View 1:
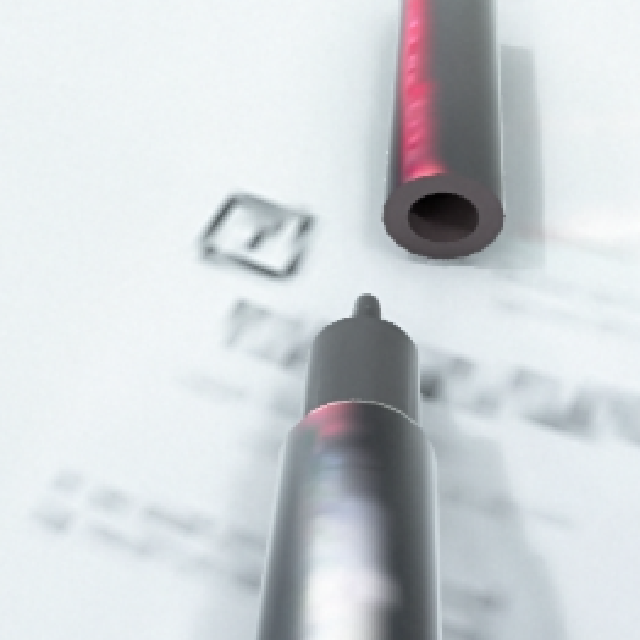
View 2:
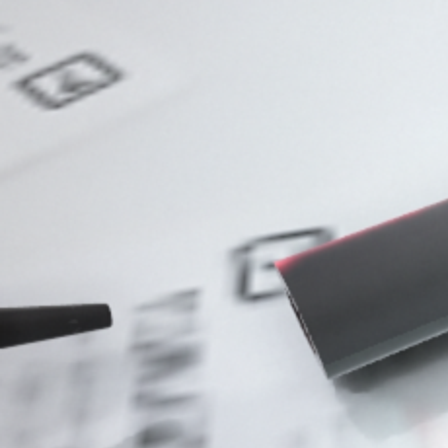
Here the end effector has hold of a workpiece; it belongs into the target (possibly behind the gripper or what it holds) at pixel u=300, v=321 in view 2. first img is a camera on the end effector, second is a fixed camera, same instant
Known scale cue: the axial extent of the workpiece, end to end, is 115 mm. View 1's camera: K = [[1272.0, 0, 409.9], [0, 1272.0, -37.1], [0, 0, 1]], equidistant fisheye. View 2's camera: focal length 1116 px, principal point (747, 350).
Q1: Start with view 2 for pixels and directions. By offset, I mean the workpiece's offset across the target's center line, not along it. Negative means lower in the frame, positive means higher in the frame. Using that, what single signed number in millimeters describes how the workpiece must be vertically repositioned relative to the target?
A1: -8.5 mm

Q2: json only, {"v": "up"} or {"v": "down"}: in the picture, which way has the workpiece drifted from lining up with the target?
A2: {"v": "up"}

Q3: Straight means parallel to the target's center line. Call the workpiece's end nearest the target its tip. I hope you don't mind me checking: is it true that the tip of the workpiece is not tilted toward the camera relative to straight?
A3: Yes

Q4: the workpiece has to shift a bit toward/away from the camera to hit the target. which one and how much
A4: toward, 4.4 mm

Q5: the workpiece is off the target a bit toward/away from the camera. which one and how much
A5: away, 4.4 mm

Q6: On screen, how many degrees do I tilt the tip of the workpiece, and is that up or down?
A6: 14°, up

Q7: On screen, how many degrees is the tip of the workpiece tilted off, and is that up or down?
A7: 14°, down
